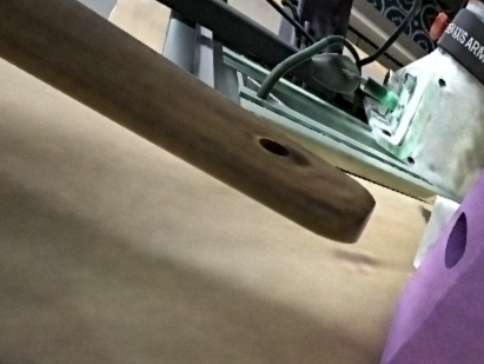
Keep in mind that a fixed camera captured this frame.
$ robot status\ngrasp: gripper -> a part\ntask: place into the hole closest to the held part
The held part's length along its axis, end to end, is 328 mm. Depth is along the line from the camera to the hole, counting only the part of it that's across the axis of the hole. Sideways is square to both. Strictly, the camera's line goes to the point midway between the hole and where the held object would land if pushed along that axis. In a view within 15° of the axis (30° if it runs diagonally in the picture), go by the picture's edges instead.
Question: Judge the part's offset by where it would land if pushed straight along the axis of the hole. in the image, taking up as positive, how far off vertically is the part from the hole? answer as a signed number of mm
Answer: -9.1 mm
